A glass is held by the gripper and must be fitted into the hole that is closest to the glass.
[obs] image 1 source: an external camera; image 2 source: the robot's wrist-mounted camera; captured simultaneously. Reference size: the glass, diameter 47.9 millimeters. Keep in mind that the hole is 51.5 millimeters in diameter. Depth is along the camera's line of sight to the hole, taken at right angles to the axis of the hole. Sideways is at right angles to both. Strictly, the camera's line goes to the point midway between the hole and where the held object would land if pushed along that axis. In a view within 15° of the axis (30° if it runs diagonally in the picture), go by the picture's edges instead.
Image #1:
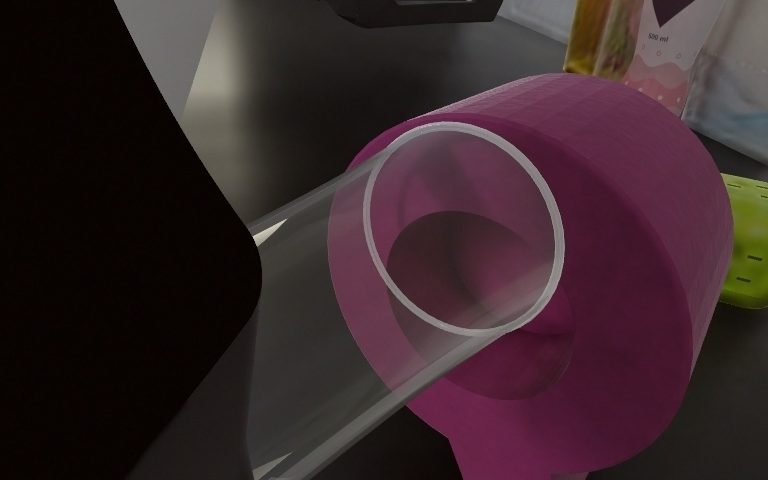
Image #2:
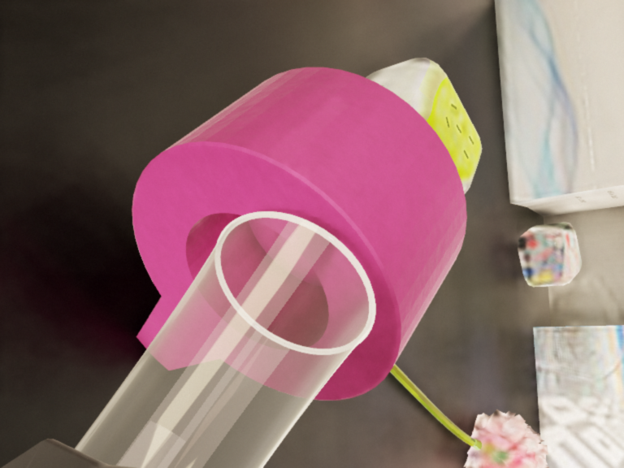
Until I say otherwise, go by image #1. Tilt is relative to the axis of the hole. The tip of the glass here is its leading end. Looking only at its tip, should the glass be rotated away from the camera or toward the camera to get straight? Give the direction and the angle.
Toward the camera, 5°

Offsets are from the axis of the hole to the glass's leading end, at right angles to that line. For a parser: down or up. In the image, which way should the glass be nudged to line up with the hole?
down

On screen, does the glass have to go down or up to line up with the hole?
Down

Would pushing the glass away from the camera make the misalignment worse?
No
